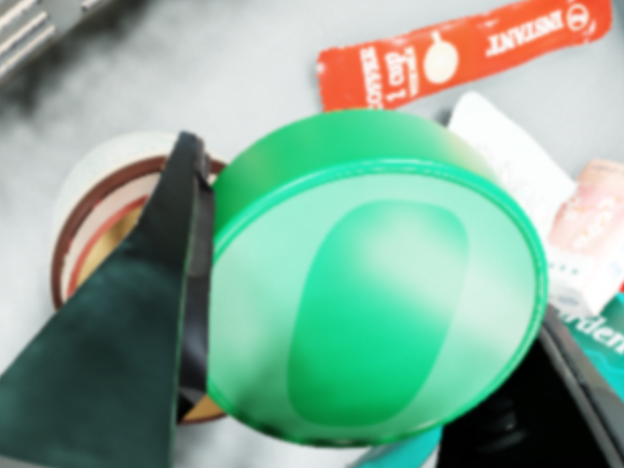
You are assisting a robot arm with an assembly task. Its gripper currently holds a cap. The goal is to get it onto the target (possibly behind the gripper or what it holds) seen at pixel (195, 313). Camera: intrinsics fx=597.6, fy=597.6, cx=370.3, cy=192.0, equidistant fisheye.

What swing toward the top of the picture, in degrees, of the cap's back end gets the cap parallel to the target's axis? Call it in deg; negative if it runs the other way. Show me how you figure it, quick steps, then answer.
Leading end at (354, 266)
20 mm back along its center line: (373, 331)
If it were straight, that would be at (406, 300)
The difference has a component of 26.7 px toward the bottom of the picture
At about 5.18 px/mm, that's 26.7 / 5.18 = 5.2 mm
Its back end leans asin(5.2 / 20) = 15° that way, so its leading end points toward the top of the picture
So: 15

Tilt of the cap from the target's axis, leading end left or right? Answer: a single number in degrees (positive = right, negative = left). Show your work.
Leading end at (354, 266)
20 mm back along its center line: (373, 331)
If it were straight, that would be at (406, 300)
The difference has a component of 29.1 px left
At about 5.1 px/mm, that's 29.1 / 5.1 = 5.7 mm
Its back end leans asin(5.7 / 20) = 17° that way, so its leading end points right
So: 17

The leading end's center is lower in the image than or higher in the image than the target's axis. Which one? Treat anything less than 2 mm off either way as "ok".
higher
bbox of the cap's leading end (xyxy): [186, 109, 510, 383]
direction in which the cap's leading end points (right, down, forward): [-0.19, -0.47, 0.86]
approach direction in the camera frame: [-0.48, -0.20, 0.86]
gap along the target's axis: 21.9 mm
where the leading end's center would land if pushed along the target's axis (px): (311, 237)
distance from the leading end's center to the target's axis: 32.1 mm
